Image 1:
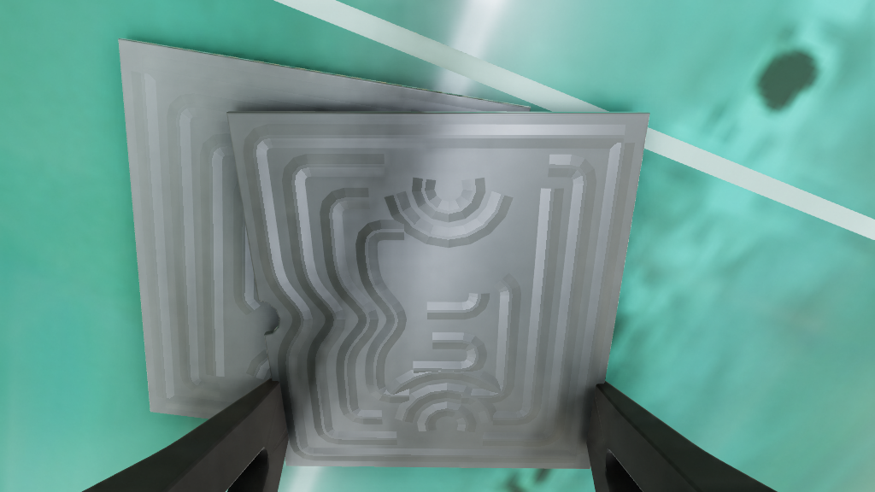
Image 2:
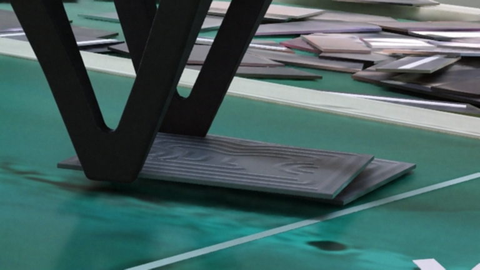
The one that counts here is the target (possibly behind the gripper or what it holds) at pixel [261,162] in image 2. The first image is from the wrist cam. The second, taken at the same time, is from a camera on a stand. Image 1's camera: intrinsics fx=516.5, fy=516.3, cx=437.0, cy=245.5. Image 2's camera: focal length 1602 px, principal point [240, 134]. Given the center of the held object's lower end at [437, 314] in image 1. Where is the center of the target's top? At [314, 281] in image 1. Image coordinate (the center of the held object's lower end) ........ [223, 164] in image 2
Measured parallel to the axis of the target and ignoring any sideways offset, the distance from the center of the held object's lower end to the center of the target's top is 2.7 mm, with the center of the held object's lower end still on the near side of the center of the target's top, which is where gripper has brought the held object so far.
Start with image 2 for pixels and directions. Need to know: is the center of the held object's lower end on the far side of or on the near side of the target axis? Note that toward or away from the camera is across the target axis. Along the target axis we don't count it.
Near side
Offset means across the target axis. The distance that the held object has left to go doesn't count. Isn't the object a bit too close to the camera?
Yes
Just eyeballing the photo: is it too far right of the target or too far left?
It's too far left.
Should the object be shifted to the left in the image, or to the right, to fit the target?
It should be shifted to the right.
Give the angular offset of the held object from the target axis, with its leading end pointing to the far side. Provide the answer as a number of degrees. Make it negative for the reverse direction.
-1
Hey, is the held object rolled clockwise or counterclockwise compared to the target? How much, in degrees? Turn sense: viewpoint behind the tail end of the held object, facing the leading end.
Counterclockwise, 9°
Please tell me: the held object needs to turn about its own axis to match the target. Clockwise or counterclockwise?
Clockwise
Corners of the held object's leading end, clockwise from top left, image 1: [230, 110], [646, 111], [588, 462], [288, 459]
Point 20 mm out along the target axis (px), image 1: [287, 338]
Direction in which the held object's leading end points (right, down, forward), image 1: [0.01, -0.42, 0.91]
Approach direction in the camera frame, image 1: [0.00, -0.41, 0.91]
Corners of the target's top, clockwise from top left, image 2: [94, 160], [192, 130], [417, 163], [344, 200]
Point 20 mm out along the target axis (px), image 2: [266, 99]
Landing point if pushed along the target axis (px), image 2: [222, 173]
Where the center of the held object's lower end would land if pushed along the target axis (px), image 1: [437, 307]
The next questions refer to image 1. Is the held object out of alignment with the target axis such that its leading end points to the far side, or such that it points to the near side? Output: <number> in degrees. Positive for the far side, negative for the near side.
-1
